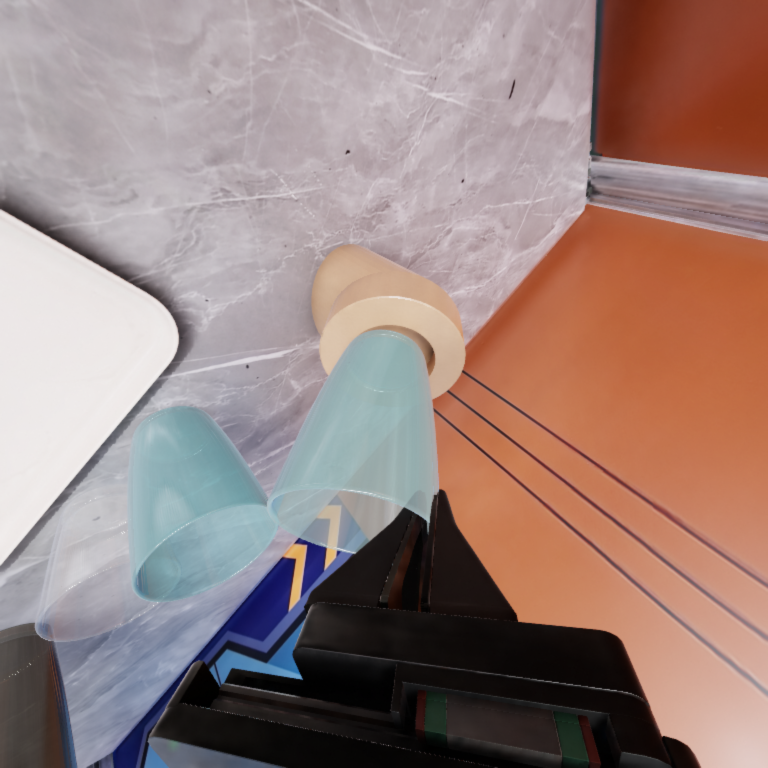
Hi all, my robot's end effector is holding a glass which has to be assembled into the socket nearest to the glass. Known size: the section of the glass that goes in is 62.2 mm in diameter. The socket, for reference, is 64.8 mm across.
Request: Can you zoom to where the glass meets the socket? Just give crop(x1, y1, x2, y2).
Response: crop(190, 250, 580, 640)
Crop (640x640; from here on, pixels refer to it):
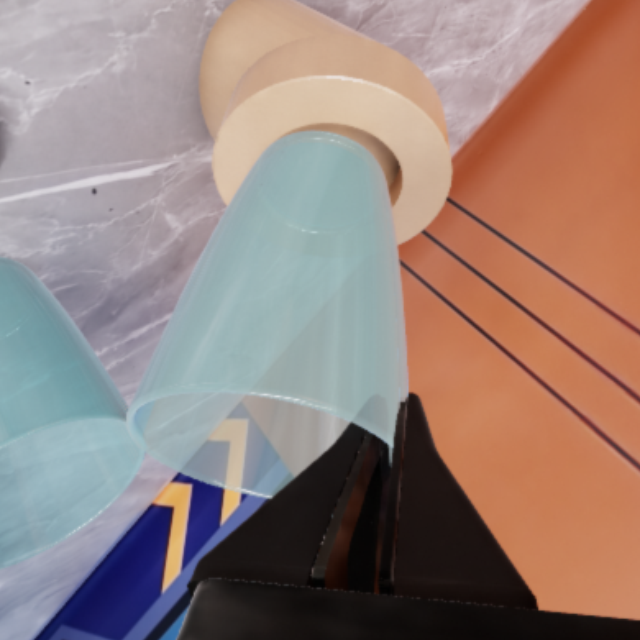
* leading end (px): (320, 182)
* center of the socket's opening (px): (330, 182)
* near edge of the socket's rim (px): (336, 123)
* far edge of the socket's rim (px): (324, 230)
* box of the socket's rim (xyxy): [259, 123, 402, 231]
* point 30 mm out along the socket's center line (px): (325, 230)
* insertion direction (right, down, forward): [0.08, -0.72, 0.69]
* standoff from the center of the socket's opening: 9 mm
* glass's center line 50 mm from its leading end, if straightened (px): (309, 274)
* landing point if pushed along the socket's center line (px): (322, 168)
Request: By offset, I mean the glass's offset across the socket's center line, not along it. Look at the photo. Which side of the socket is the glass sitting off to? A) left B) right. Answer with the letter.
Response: A
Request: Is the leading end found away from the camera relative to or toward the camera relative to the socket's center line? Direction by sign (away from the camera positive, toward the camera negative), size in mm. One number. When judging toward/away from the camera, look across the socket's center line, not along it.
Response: -8
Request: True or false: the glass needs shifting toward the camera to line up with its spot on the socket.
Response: False
